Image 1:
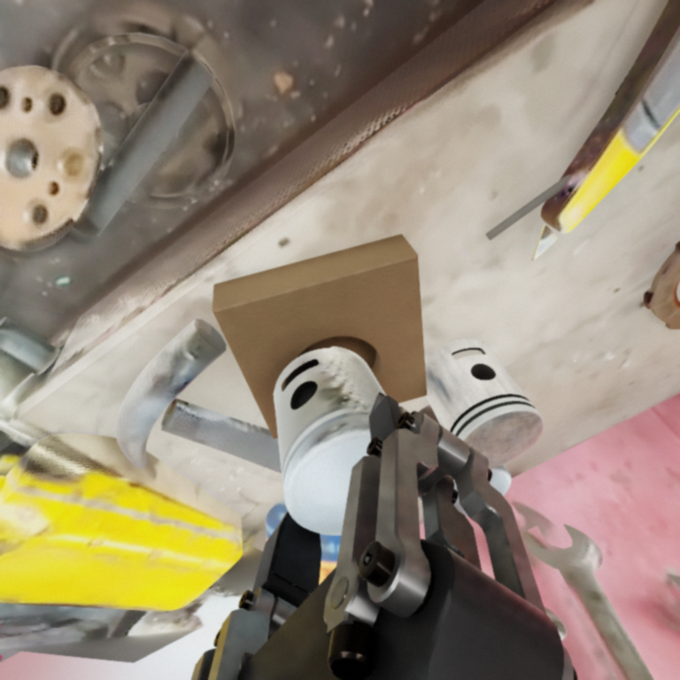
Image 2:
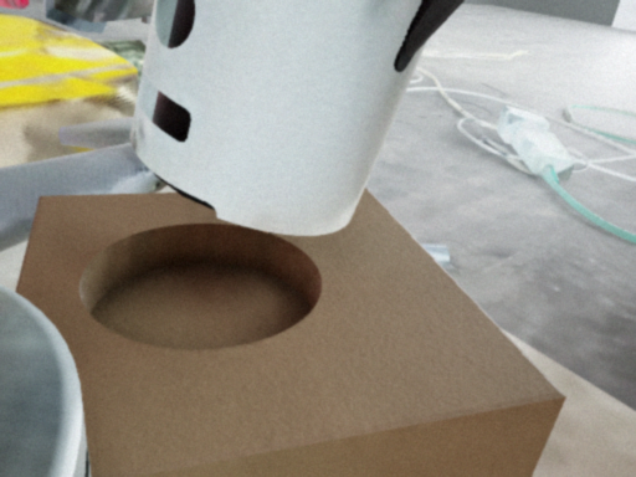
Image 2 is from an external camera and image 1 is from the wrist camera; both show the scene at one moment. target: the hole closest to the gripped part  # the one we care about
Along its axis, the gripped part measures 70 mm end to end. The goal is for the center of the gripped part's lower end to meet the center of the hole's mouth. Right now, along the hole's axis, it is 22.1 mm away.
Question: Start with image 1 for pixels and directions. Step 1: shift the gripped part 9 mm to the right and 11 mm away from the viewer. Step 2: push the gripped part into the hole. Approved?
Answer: No. Tilt the gripped part's tail end 3° to the left and 11° away from the viewer, pivoting on its leading end. Then make that move, and guide it straight in.
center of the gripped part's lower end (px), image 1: (325, 392)
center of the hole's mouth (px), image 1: (337, 374)
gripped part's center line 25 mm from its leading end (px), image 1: (334, 420)
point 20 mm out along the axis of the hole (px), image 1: (344, 398)
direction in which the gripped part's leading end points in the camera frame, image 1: [-0.21, -0.44, 0.87]
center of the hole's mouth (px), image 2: (206, 275)
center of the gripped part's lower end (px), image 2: (247, 178)
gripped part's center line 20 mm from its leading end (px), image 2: (268, 102)
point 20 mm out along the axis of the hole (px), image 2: (208, 202)
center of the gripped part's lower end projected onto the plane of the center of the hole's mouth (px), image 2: (242, 254)
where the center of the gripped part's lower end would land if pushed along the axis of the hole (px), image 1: (318, 365)
